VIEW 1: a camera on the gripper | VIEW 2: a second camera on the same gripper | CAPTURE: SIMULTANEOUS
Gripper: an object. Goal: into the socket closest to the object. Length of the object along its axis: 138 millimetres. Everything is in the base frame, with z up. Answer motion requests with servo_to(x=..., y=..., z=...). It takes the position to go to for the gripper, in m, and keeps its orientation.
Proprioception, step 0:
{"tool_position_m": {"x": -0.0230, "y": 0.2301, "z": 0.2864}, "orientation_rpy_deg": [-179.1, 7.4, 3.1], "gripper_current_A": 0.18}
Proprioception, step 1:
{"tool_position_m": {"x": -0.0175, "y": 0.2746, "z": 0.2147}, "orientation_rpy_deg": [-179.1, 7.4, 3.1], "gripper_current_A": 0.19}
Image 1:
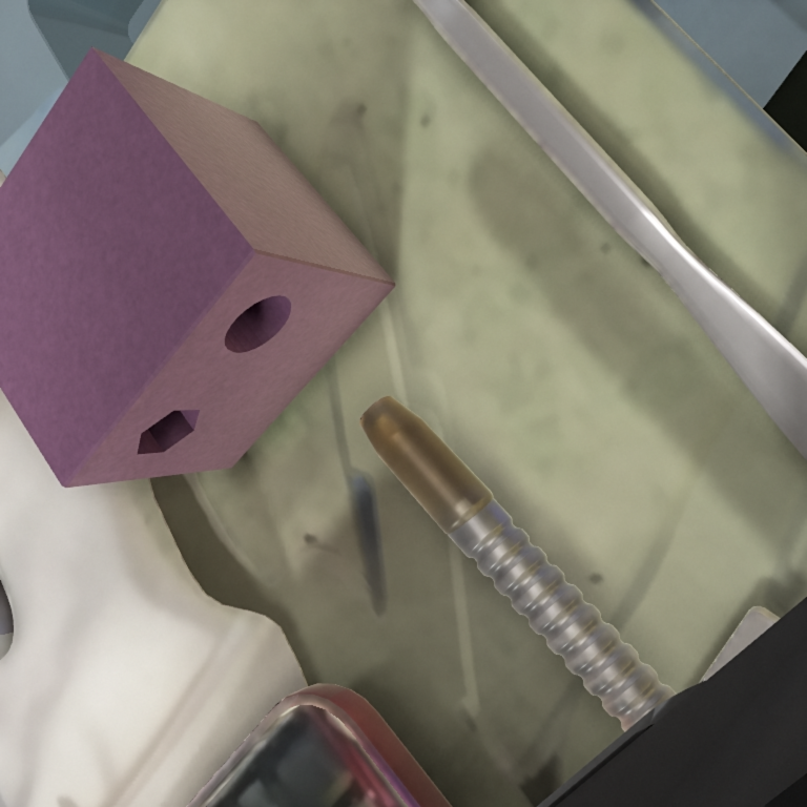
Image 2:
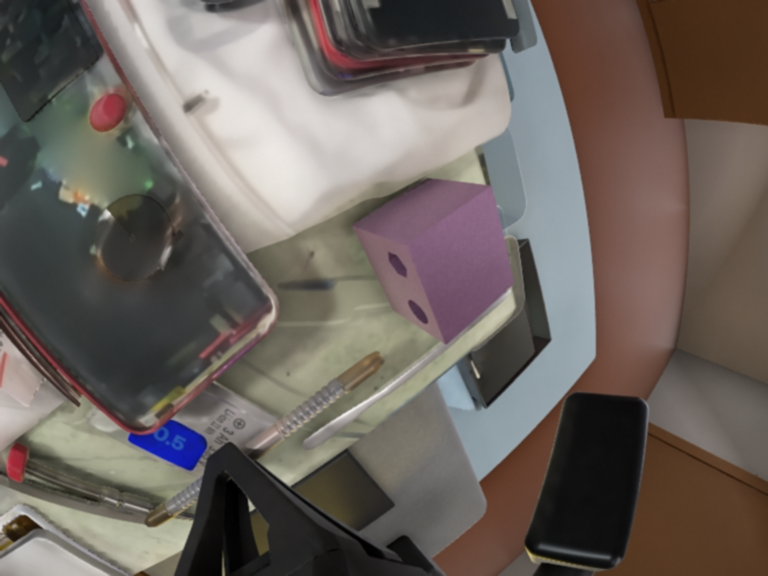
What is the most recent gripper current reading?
0.19 A
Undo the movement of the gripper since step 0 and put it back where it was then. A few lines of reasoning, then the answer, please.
Now at {"x": -0.0175, "y": 0.2746, "z": 0.2147}
Move by {"x": -0.0055, "y": -0.0445, "z": 0.0717}
x: -0.0175 - 0.0055 = -0.0230
y: 0.2746 - 0.0445 = 0.2301
z: 0.2147 + 0.0717 = 0.2864
Answer: servo_to(x=-0.0230, y=0.2301, z=0.2864)
